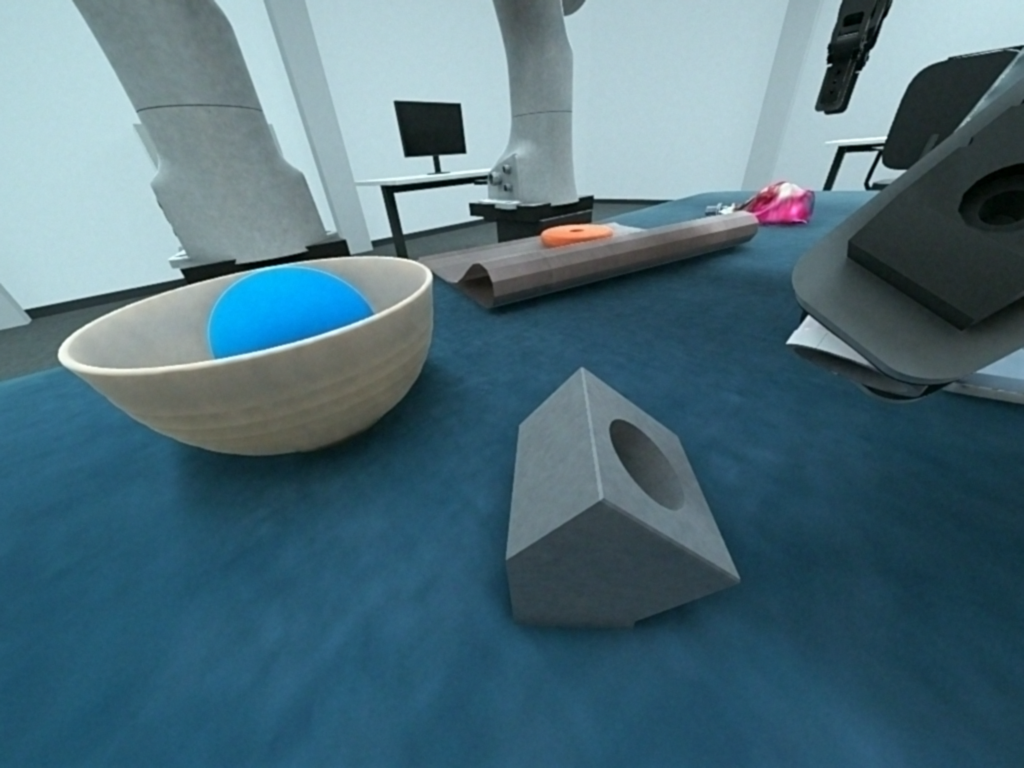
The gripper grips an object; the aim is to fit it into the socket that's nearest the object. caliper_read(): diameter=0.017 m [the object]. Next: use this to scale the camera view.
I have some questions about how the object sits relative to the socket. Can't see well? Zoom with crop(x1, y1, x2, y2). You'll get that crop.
crop(490, 210, 970, 690)
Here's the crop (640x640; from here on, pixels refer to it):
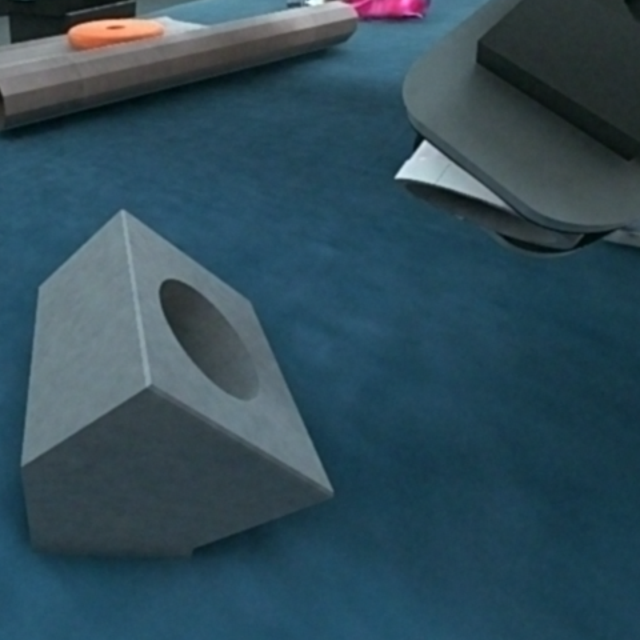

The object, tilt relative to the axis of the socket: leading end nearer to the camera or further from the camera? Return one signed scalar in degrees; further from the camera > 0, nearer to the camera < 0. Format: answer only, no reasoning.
-7

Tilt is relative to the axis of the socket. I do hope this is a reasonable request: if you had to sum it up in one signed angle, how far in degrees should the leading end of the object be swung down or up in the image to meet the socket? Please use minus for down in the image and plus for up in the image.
+22°

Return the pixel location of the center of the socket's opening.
[209, 334]

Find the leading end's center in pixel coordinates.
[473, 211]

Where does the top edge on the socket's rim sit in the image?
[167, 279]

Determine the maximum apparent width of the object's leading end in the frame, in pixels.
192 px

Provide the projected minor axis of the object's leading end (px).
26 px

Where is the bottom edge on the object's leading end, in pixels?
[568, 248]

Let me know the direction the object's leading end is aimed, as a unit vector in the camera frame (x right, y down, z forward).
[-0.44, 0.87, 0.23]

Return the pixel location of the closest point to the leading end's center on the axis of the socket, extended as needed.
[440, 183]

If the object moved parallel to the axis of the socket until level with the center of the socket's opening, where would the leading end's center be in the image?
[225, 361]
